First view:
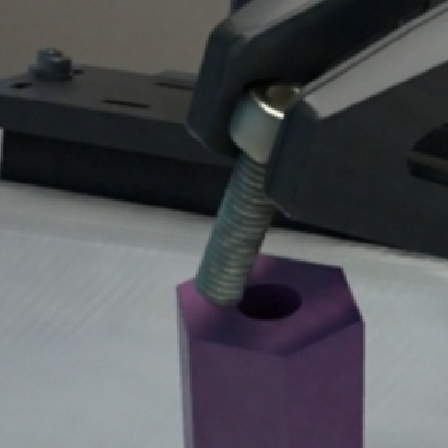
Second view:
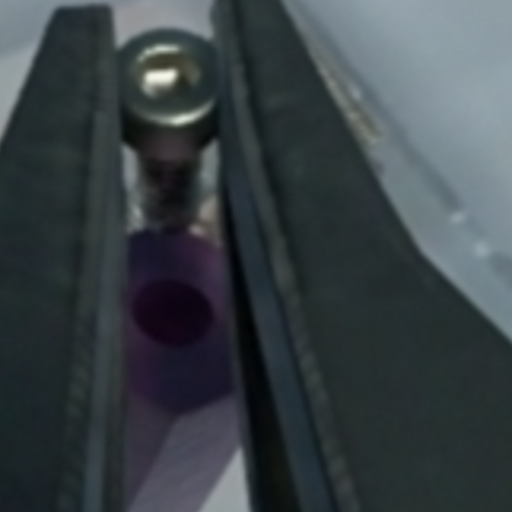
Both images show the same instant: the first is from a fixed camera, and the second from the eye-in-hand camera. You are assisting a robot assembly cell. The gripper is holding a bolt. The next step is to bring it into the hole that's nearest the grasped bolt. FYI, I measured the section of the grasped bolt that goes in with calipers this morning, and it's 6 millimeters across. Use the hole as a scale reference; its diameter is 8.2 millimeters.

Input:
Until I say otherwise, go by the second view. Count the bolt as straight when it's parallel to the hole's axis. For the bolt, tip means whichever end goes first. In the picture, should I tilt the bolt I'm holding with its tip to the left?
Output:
Yes
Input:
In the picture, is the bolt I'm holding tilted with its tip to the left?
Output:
No
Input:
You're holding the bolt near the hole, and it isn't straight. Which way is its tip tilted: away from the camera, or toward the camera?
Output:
away
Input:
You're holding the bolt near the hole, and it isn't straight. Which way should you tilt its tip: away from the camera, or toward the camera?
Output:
toward
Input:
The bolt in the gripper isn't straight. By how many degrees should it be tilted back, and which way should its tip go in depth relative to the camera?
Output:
17°, tip toward the camera
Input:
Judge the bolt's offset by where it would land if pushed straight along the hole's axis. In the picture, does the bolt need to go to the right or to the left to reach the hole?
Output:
It needs to go to the right.
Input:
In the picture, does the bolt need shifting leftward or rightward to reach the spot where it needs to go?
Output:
It needs shifting rightward.
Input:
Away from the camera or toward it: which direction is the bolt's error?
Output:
Away from the camera.
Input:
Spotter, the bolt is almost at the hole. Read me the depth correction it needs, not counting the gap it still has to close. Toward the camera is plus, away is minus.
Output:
+7.9 mm
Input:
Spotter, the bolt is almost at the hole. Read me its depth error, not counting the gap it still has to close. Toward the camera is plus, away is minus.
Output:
-7.9 mm
